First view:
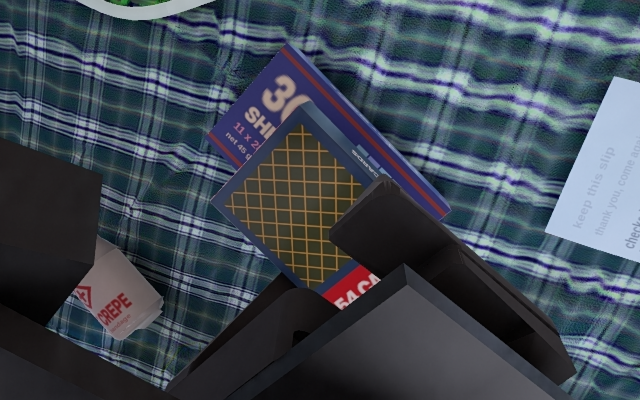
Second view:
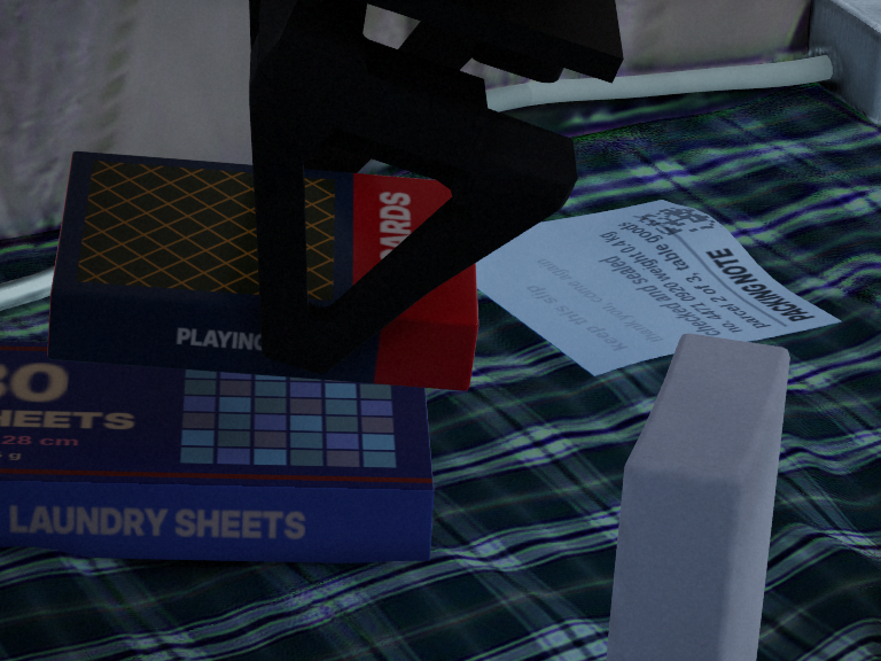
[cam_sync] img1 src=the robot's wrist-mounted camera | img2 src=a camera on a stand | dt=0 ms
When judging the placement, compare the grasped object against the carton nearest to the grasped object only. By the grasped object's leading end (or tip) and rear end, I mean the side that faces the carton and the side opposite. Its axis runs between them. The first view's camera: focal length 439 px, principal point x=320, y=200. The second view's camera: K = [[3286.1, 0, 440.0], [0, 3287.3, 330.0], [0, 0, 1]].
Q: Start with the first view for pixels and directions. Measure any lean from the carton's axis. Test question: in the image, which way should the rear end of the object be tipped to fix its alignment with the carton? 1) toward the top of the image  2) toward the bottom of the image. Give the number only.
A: 1
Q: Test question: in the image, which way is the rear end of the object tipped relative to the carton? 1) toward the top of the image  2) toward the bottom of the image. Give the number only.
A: 2
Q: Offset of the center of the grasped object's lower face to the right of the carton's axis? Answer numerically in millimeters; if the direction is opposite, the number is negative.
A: 12.1
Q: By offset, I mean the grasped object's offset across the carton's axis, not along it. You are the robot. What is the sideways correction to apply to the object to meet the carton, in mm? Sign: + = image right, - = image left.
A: -12.1 mm
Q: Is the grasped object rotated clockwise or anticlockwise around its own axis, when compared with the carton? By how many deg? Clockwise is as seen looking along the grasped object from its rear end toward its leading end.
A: 1° clockwise
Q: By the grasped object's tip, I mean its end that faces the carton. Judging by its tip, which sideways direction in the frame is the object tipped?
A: Right
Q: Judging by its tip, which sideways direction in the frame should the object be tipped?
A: Left
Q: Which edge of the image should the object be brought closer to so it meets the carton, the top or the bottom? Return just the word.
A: top
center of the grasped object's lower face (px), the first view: x=337, y=218
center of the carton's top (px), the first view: x=322, y=173
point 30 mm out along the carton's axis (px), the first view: x=310, y=183
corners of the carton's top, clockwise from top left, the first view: x=286, y=40, x=452, y=210, x=355, y=293, x=202, y=138
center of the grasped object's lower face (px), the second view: x=262, y=302
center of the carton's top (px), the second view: x=172, y=410
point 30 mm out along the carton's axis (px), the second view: x=174, y=290
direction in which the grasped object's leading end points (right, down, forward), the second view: [-0.10, 0.83, 0.54]
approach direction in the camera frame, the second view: [-0.05, 0.89, 0.45]
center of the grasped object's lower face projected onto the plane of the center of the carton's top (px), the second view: x=258, y=418
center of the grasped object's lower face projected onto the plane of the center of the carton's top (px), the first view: x=345, y=203
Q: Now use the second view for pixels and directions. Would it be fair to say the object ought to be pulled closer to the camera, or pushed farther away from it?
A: pushed
